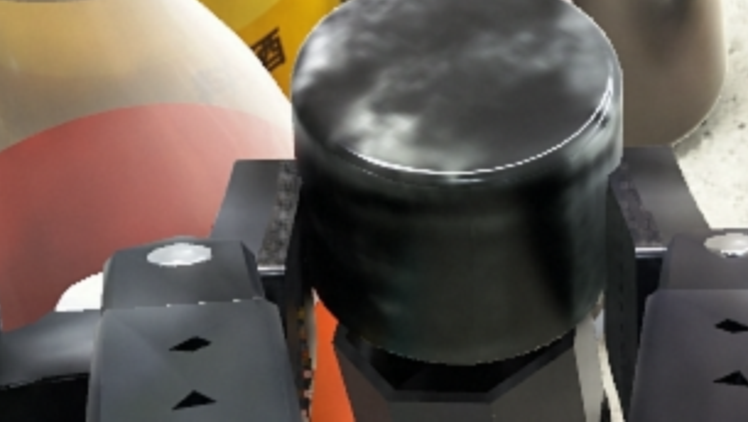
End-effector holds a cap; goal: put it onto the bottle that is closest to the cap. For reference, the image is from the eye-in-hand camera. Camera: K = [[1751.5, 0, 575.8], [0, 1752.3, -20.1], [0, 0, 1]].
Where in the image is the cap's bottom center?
(461, 244)

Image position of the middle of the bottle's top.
(460, 305)

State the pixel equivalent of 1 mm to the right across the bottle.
9.2

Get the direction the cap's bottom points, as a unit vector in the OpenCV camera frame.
[-0.01, 0.80, 0.60]

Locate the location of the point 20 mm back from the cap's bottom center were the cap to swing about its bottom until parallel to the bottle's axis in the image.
(431, 105)

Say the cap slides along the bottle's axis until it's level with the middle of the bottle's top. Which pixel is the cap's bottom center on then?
(473, 299)

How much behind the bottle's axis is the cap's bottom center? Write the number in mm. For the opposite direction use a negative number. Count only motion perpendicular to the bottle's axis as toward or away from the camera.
0.4

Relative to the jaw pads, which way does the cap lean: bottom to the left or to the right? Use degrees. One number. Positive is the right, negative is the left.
0.6

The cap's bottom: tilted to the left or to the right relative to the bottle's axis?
Left

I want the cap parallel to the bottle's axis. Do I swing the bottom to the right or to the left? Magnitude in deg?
Right, 7.1°
